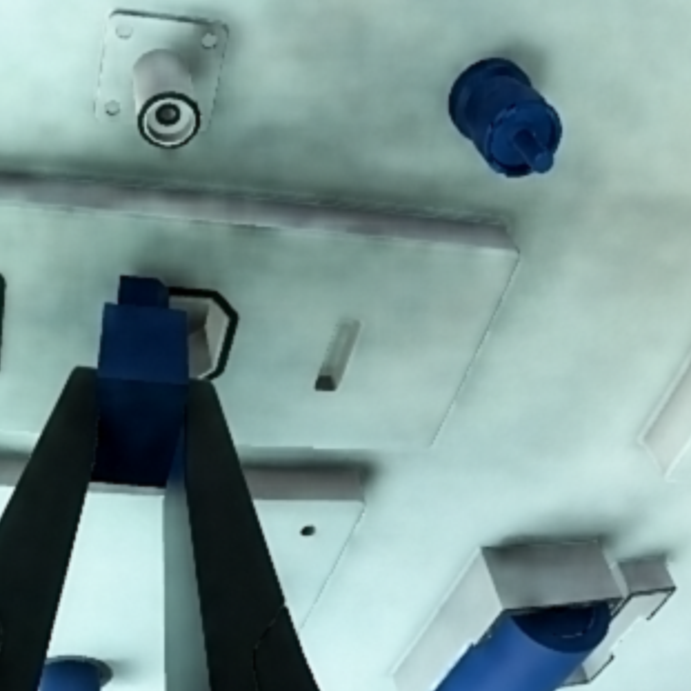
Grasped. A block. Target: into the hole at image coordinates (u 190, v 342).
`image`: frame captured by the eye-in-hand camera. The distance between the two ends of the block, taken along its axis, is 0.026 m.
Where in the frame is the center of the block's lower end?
[140, 318]

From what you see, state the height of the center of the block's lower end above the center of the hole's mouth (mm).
2.6 mm

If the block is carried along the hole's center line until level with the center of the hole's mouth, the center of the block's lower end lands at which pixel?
[139, 308]

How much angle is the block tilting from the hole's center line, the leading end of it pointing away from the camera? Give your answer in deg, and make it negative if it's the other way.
2

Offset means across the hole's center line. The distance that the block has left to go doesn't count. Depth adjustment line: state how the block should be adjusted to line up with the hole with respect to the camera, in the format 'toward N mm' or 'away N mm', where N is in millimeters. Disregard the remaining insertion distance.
away 8.7 mm

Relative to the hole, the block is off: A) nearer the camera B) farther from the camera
A

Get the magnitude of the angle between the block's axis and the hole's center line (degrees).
5°

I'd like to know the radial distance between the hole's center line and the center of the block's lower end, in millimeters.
11.7 mm
